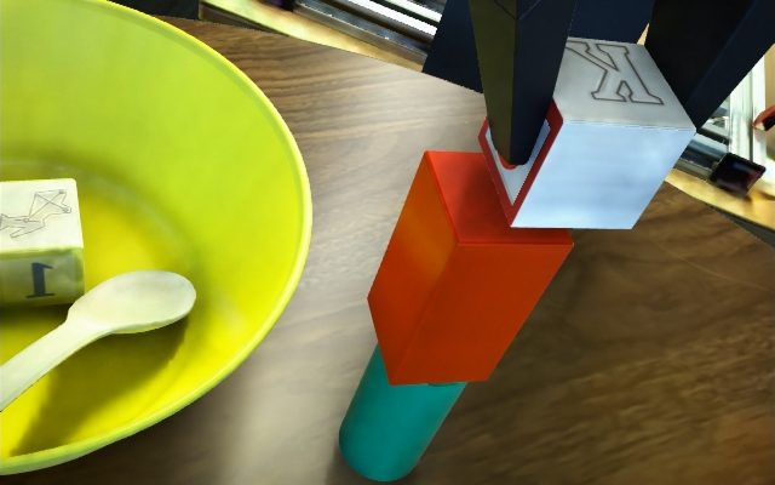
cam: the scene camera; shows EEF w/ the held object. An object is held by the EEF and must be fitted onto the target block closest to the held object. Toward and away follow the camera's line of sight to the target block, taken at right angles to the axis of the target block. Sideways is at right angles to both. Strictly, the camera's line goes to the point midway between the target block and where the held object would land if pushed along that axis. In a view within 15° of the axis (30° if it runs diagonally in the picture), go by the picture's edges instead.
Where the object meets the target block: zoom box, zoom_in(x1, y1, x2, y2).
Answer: zoom_in(310, 0, 690, 380)
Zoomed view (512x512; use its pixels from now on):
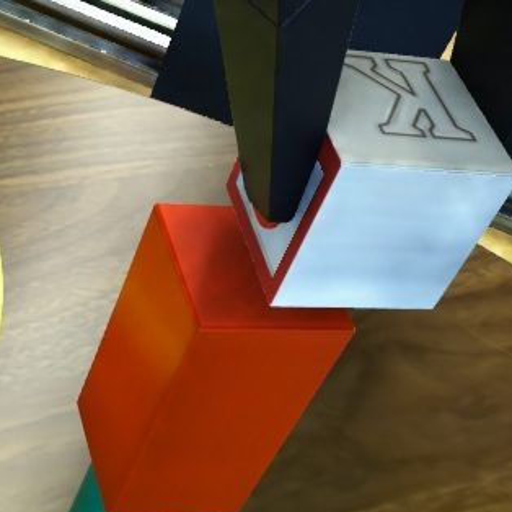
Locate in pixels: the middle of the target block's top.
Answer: x=254, y=263
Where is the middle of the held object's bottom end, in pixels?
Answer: x=325, y=247
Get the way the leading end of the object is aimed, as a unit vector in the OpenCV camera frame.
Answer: [-0.23, 0.65, 0.73]
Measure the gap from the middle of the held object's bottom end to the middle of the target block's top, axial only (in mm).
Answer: 5.3 mm
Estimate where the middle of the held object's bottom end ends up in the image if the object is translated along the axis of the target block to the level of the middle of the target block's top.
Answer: x=313, y=268
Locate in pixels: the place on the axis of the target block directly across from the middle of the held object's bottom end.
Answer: x=265, y=242
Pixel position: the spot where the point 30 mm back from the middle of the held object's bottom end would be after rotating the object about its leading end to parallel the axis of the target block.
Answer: x=404, y=110
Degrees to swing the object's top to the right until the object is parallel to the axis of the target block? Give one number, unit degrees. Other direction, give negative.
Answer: 1.4
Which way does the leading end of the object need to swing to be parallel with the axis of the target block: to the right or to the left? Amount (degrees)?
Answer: Left, 1.4°
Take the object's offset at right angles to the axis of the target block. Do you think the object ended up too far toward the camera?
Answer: No
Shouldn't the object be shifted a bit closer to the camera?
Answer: Yes
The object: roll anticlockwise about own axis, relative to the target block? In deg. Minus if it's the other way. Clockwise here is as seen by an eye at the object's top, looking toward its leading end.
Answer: -1.5
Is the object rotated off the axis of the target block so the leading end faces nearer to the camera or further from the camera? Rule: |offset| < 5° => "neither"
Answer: neither
